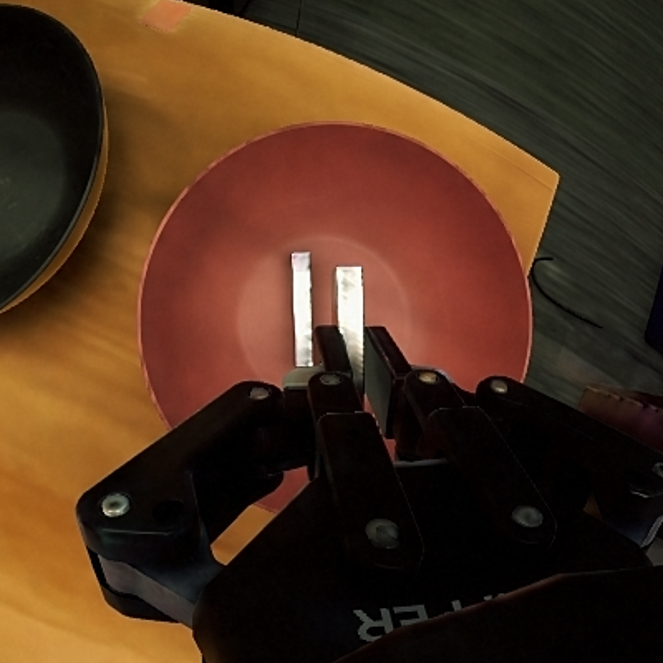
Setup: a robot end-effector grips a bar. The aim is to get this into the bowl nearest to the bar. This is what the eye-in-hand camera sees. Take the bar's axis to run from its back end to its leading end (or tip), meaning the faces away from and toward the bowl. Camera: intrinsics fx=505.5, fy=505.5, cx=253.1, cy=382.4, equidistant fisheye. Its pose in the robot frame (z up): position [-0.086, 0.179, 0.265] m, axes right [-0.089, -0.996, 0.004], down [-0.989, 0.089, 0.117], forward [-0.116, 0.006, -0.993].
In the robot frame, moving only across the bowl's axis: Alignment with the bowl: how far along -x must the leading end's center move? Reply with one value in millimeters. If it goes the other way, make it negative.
-10.0

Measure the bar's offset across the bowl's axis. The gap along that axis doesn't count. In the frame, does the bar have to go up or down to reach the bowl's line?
It has to go up in the frame.

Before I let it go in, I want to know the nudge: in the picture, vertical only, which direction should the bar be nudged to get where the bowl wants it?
Up

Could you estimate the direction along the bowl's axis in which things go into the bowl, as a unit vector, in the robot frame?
[0.00, 0.00, -1.00]

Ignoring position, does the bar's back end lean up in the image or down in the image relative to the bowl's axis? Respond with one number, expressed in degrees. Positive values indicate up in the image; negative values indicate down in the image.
0

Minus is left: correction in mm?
5.6 mm

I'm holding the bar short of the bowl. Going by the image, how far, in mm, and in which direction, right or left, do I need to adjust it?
5.6 mm, right
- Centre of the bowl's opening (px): (348, 321)
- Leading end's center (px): (344, 351)
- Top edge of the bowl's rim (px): (344, 124)
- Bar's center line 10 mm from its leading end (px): (349, 352)
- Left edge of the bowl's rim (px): (140, 321)
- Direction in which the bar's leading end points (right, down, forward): [0.01, -0.11, 0.99]

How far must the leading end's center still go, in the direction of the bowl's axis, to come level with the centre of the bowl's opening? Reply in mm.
Unclear when looking along the axis: roughly 9 to 31 mm. A side view would settle it.
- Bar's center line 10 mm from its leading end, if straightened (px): (350, 352)
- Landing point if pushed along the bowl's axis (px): (334, 347)
